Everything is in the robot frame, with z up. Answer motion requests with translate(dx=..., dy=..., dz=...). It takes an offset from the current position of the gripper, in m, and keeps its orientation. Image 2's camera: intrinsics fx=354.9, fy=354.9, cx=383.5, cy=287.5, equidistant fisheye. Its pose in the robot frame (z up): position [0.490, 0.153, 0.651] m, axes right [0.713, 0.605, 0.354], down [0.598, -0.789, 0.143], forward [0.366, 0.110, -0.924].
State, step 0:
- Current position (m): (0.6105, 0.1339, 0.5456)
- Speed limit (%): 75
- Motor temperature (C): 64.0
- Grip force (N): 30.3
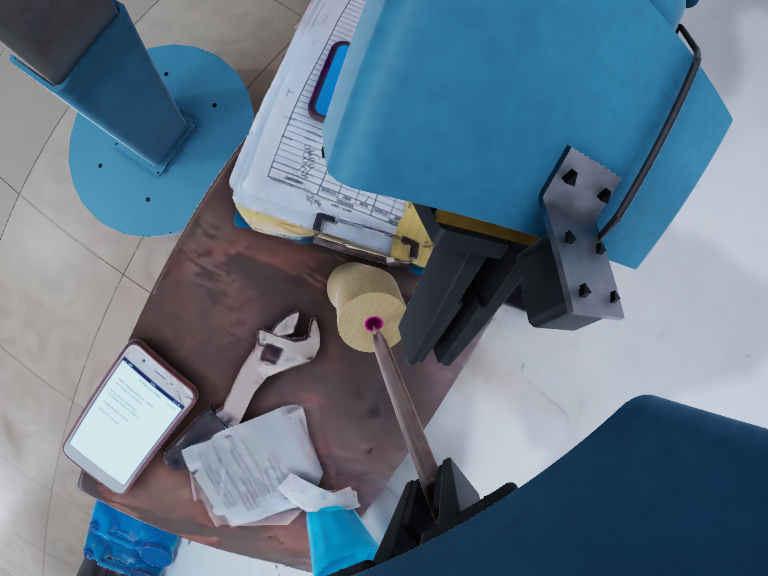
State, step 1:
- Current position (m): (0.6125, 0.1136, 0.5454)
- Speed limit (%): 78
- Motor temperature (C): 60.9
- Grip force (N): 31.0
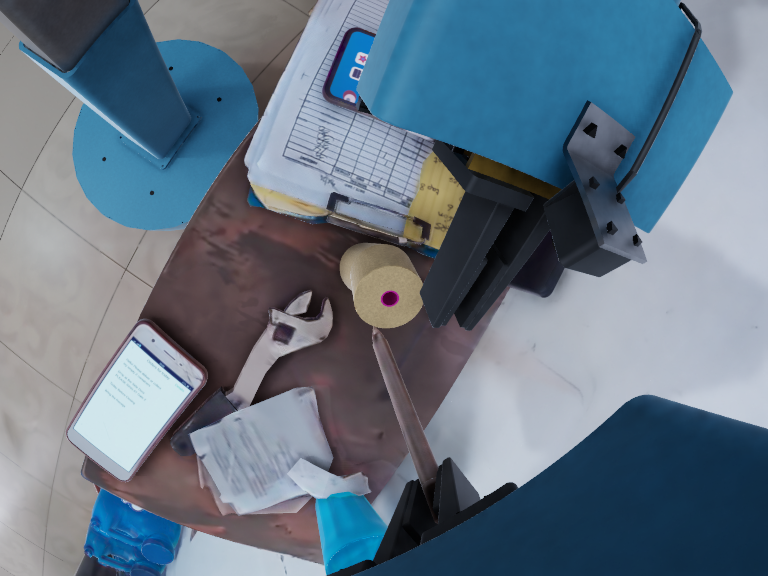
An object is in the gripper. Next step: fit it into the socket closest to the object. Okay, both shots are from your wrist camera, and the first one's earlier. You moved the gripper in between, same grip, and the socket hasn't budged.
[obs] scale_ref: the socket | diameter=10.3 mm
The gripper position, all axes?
(0.6125, 0.1136, 0.5454)
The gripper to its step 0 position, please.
translate(dx=-0.0020, dy=0.0203, dz=0.0002)
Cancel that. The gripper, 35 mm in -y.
translate(dx=0.0000, dy=-0.0350, dz=0.0000)
